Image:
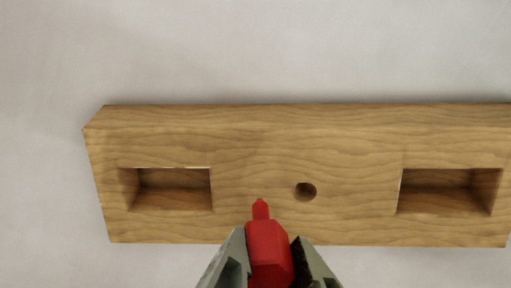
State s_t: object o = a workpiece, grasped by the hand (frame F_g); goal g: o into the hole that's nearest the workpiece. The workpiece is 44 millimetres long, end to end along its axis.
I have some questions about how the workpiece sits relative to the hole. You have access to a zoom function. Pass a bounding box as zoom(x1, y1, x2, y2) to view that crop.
zoom(170, 100, 330, 260)
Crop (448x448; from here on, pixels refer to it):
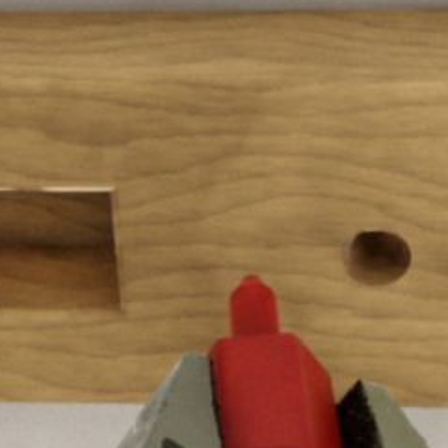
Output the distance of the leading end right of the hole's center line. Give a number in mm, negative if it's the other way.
-19.1
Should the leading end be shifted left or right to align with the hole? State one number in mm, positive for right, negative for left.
19.1
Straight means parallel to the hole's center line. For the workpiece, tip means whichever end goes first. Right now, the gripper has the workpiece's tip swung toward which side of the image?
Left
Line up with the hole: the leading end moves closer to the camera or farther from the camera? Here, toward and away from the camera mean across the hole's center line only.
Farther
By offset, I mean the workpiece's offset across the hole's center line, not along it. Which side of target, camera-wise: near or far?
Near.
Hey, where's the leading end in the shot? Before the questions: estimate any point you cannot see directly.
(251, 282)
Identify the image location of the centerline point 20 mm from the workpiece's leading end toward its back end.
(258, 371)
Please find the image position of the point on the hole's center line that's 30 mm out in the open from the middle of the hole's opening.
(387, 385)
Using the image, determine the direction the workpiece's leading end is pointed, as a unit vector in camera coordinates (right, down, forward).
[-0.04, -0.47, 0.88]
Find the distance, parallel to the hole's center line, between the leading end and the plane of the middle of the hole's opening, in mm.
14.4 mm
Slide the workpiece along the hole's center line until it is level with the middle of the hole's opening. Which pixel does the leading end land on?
(255, 227)
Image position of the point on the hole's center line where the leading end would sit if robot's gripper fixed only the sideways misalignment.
(380, 314)
